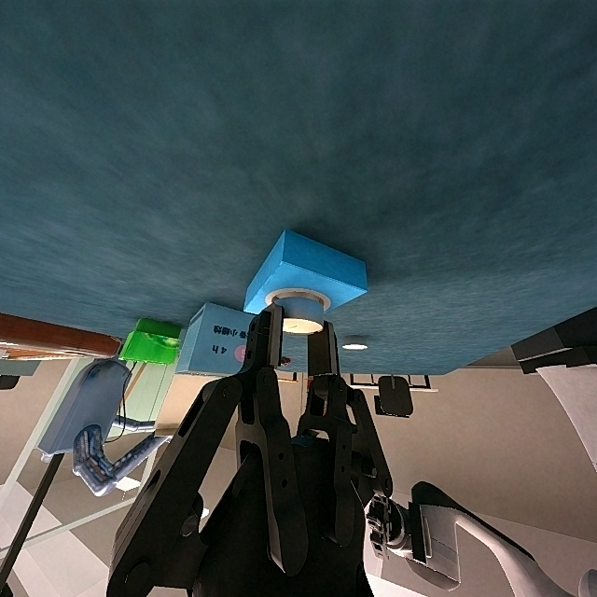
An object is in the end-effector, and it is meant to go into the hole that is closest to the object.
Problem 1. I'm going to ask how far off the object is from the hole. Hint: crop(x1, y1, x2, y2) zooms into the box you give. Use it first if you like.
crop(250, 260, 350, 360)
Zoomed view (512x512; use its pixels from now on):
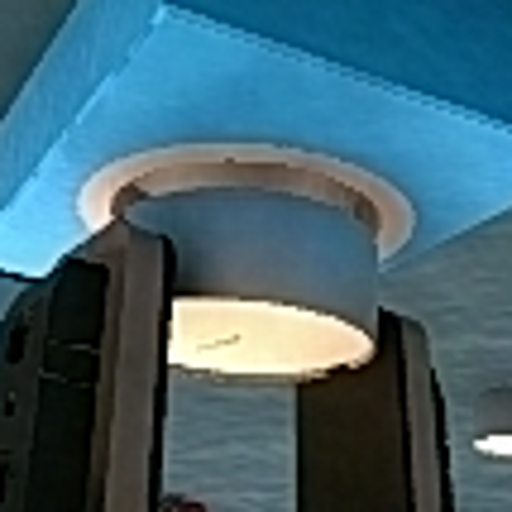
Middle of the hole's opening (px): (245, 222)
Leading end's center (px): (244, 243)
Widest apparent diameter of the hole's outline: 271 px
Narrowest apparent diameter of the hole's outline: 110 px
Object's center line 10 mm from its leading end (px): (239, 310)
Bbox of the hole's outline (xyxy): [110, 160, 381, 271]
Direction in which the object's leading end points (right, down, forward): [0.06, -0.90, 0.42]
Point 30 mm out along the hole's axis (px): (232, 427)
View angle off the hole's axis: 66°
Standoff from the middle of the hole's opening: 4.1 mm
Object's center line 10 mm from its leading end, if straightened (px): (239, 310)
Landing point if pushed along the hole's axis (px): (245, 217)
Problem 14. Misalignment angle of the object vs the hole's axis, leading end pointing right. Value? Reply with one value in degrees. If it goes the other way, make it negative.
0
